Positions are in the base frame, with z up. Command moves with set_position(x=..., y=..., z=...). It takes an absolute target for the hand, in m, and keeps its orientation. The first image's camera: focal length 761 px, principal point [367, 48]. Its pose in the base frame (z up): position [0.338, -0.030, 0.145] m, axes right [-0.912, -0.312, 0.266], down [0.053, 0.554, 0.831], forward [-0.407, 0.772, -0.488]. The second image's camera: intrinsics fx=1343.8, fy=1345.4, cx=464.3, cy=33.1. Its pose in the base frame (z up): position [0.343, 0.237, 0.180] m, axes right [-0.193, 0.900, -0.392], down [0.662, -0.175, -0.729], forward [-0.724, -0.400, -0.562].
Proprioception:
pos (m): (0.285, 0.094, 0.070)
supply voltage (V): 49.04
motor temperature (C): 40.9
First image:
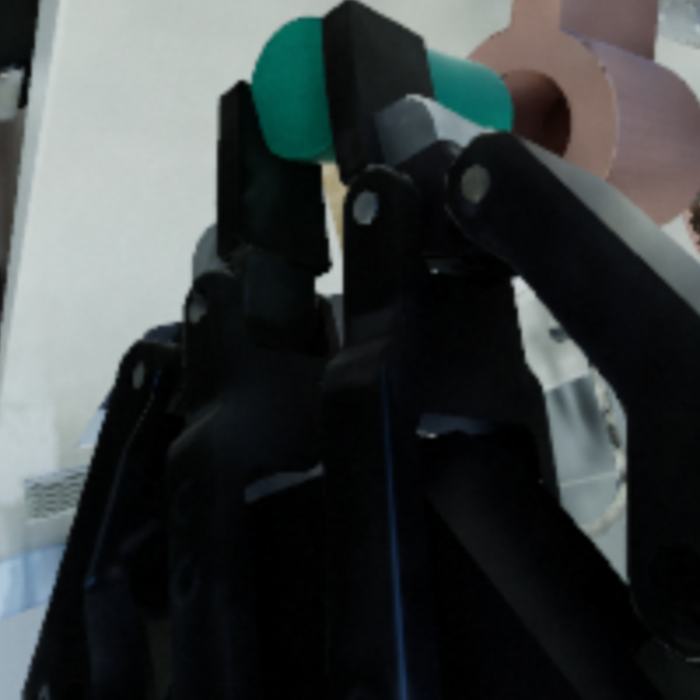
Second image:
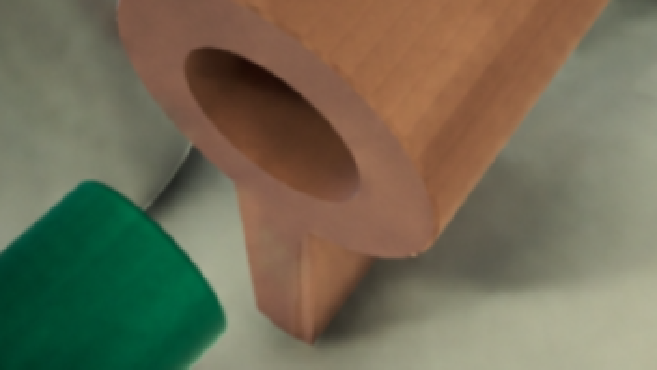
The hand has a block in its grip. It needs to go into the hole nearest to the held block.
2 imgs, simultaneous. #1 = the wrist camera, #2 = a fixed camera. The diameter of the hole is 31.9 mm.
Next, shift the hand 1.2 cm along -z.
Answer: set_position(x=0.285, y=0.094, z=0.058)
